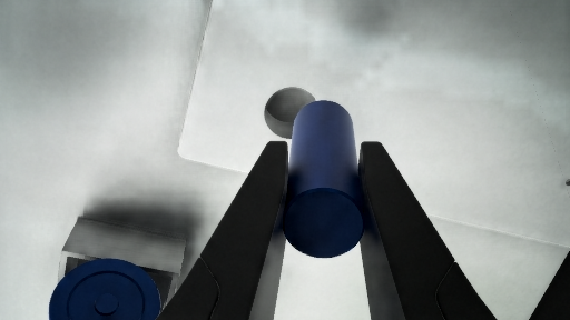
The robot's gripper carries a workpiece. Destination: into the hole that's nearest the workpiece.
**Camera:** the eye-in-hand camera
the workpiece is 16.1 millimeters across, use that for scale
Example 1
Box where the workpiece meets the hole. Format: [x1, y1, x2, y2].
[150, 50, 400, 300]
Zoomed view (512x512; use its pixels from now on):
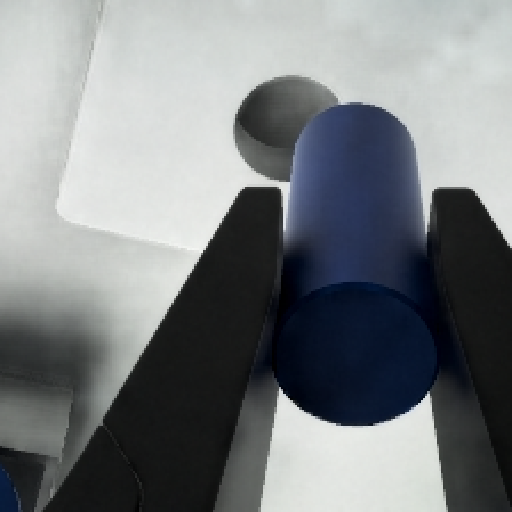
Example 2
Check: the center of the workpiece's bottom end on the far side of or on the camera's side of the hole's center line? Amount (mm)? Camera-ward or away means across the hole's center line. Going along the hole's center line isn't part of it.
Camera's side, 2.4 mm
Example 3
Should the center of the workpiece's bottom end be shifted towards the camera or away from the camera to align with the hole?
Away
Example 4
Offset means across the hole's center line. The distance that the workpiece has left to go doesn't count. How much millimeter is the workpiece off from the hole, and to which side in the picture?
7.7 mm to the right
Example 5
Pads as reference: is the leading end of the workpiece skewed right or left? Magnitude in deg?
Right, 1 deg
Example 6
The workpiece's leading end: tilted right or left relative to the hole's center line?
Right
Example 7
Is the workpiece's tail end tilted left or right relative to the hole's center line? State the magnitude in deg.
Left, 6 deg
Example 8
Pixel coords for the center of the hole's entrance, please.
(291, 129)
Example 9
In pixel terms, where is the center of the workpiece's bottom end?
(354, 159)
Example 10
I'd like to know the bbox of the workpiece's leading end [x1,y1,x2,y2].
[294, 102, 416, 214]
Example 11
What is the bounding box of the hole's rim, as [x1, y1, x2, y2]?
[235, 76, 347, 181]
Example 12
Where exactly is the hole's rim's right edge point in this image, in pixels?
(346, 117)
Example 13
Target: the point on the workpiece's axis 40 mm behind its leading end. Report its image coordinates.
(355, 311)
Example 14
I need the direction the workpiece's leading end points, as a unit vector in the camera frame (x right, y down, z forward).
[0.06, -0.44, 0.90]
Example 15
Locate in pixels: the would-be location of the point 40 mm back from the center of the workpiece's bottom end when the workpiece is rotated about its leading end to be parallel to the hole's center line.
(398, 310)
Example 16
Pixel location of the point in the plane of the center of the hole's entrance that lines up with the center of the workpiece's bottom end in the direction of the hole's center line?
(338, 103)
